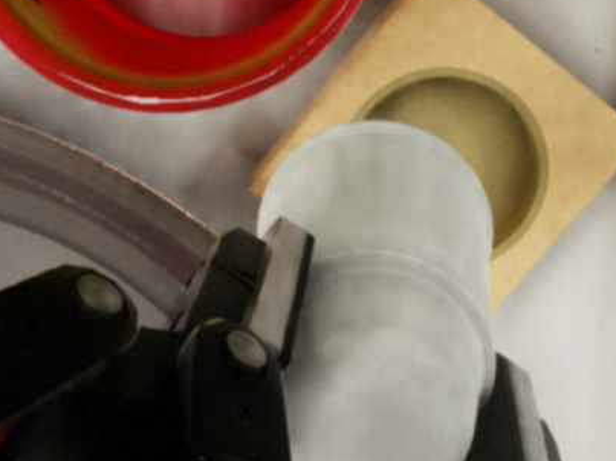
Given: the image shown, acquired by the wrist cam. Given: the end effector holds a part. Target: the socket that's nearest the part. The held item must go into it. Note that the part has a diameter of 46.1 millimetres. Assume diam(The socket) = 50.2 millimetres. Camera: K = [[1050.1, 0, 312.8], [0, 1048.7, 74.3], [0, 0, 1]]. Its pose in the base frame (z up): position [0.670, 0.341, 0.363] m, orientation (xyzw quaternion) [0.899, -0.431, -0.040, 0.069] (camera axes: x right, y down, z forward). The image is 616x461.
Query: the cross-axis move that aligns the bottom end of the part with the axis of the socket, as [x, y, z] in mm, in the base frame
[9.2, -19.2, 0.0]
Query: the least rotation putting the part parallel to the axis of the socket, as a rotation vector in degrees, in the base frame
[-1, 7, 0]
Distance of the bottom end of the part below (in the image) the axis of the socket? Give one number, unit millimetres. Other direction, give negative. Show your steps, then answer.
Leading end at [374, 229], socket at [442, 171]
Gap along the axis ≈ 65.2 mm
Pushed straight in, it lands at [363, 153]
Its miss has a component of 18.1 px toward the top of the picture
Scale that way ≈ 3.75 px/mm
Offset = 18.1 / 3.75 = 4.8 mm
Answer: -4.8
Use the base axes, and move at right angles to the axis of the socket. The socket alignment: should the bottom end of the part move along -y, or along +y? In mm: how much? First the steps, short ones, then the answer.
Move right ≈ 20.8 mm, along [0.63, -0.78, 0.00]
Move toward the bottom of the picture ≈ 4.8 mm, along [-0.78, -0.63, 0.00]
y: 20.8 × -0.78 + 4.8 × -0.63 = -19.2 mm
Answer: -y, 19.2 mm
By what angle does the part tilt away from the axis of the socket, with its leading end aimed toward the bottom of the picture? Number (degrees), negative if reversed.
-6
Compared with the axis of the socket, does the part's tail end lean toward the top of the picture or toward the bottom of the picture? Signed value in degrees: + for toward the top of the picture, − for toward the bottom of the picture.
-6
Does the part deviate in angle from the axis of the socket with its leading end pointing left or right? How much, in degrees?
right, 3°
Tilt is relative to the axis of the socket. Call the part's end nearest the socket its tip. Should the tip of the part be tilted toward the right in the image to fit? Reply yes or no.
no
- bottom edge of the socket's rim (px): [441, 264]
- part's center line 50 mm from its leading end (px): [370, 362]
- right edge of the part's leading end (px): [491, 232]
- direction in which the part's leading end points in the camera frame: [0.07, -0.26, 0.96]
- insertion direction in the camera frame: [0.01, -0.16, 0.99]
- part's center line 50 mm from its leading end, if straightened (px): [389, 330]
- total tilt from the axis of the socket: 7°
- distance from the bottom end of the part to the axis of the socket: 21.3 mm
